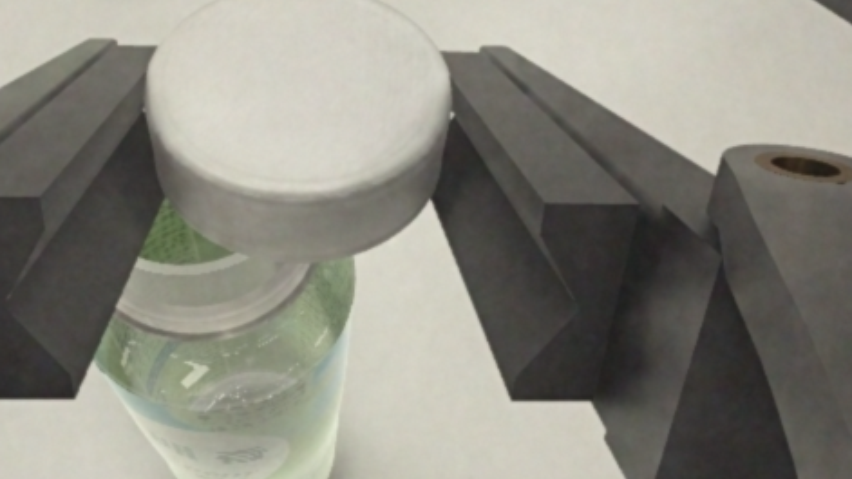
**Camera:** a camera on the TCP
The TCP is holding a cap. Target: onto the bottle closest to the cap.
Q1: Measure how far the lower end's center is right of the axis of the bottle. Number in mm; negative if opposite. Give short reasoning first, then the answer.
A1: Lower end at (299, 146), bottle at (188, 172)
Gap along the axis ≈ 7.6 mm
Pushed straight on, it lands at (299, 176)
Its miss has a component of 109.3 px right
Scale that way ≈ 6.63 px/mm
Offset = 109.3 / 6.63 = 16.5 mm
=> +16.5

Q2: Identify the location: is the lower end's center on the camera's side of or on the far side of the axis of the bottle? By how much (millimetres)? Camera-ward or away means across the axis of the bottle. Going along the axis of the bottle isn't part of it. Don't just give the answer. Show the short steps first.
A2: Lower end at (299, 146), bottle at (188, 172)
Gap along the axis ≈ 7.6 mm
Pushed straight on, it lands at (299, 176)
Its miss has a component of 15.6 px towards the camera
Scale that way ≈ 5.53 px/mm
Offset = 15.6 / 5.53 = 2.8 mm
=> Camera's side, 2.8 mm

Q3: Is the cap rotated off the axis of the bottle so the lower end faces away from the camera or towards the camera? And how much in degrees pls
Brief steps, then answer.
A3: If it were straight, the cap would be seen about 36° from end-on
It's seen about 43° from end-on
Its top leans 43 - 36 = 7° away from the camera, so its lower end points towards the camera
=> Towards, 7 deg
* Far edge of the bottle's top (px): (180, 82)
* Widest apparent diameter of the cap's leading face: 286 px
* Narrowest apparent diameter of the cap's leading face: 214 px
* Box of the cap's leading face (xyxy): [155, 49, 440, 264]
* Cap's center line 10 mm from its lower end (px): (299, 93)
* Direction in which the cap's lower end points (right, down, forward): [-0.03, 0.52, 0.85]
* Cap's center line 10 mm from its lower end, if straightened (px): (298, 99)
